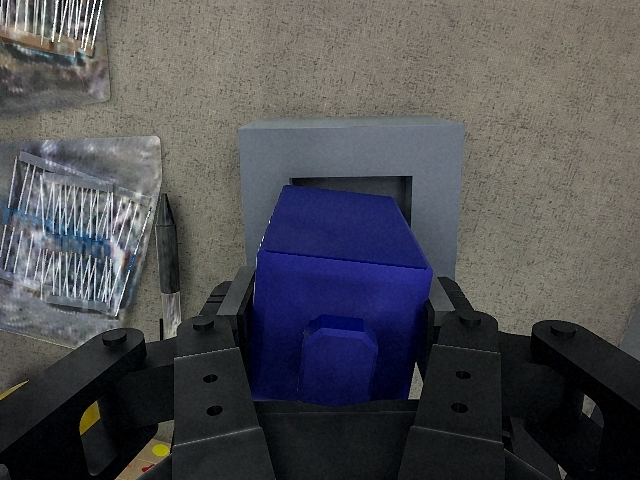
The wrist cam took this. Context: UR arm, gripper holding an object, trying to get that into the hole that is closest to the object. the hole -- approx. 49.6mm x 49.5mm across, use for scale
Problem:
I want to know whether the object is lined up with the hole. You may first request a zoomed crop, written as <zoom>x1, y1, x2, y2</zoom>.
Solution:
<zoom>180, 110, 550, 480</zoom>
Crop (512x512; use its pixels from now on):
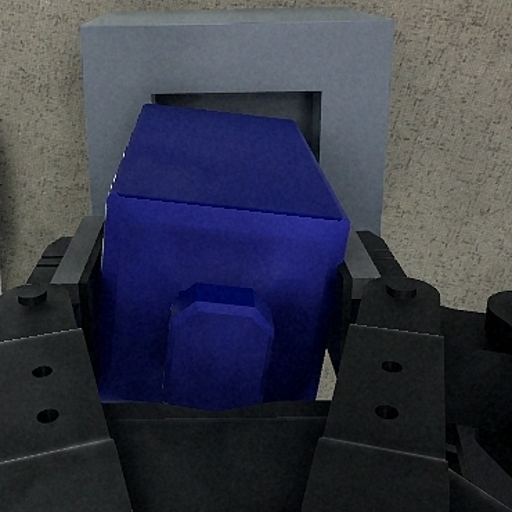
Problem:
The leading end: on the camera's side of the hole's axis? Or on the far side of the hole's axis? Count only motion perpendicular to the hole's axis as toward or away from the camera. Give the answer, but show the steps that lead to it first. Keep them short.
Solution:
Leading end at [210, 183], hole at [236, 174]
Gap along the axis ≈ 2.4 mm
Pushed straight in, it lands at [210, 181]
Its miss has a component of 4.5 px away from the camera
Scale that way ≈ 3.2 px/mm
Offset = 4.5 / 3.2 = 1.4 mm
Answer: far side
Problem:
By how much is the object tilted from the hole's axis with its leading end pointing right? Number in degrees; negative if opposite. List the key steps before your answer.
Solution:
Leading end at [210, 183]
50 mm back along its center line: [213, 254]
If it were straight, that would be at [213, 248]
The difference has a component of 1.3 px left
At about 4.42 px/mm, that's 1.3 / 4.42 = 0.3 mm
Its tail end leans asin(0.3 / 50) = 0° that way
Answer: 0
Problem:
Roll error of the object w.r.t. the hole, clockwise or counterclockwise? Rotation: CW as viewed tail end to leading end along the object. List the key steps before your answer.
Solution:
Across its leading end, its midline runs from [135, 175] to [284, 192]
Matched to the hole, that would run from [135, 185] to [285, 182]
So it's rolled about 8° clockwise
Answer: clockwise
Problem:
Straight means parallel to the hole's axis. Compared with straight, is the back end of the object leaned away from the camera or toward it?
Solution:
Away from the camera
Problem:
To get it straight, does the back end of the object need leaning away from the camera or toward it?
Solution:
Toward the camera
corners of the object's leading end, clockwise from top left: [142, 102], [296, 119], [273, 259], [129, 244]
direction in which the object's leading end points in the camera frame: [0.01, -0.32, 0.95]
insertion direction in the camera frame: [0.01, -0.29, 0.96]
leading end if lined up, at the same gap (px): [236, 176]
